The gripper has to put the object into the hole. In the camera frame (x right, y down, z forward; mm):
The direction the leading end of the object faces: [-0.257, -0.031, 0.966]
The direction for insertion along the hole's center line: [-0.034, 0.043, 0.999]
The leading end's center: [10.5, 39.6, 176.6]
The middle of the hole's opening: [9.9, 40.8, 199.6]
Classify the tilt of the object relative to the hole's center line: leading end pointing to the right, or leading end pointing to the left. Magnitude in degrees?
Left, 13°
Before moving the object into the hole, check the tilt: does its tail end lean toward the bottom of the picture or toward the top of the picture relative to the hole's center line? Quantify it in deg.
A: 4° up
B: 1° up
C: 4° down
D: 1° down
C
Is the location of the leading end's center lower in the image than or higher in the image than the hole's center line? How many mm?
Higher, 0.2 mm
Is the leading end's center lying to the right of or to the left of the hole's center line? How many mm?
Left, 0.3 mm
